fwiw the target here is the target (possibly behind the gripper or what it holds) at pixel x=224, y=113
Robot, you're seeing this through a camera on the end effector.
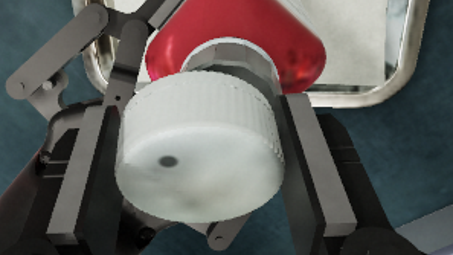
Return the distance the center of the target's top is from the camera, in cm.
11.7 cm

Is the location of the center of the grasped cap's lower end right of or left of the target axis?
left

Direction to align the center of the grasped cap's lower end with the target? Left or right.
right

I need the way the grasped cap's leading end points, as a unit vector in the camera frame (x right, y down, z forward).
[0.00, -0.70, 0.72]

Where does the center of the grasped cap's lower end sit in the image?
[196, 127]

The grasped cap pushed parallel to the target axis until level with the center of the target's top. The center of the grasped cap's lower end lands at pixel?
[202, 104]

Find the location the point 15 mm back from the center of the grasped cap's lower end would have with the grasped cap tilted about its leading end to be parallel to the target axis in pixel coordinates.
[188, 160]

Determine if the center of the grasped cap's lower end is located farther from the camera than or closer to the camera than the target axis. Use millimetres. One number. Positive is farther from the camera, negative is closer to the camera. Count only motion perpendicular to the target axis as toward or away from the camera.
-1.8

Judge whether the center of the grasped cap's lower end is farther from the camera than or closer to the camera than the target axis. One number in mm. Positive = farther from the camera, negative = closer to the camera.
-1.8

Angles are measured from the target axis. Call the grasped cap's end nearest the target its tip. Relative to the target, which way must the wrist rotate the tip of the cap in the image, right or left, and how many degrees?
Right, 12 degrees

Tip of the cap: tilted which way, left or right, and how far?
12° to the left

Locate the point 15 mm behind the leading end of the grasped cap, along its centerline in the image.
[199, 174]

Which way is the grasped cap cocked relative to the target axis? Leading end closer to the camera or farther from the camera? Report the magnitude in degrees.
closer, 16 degrees
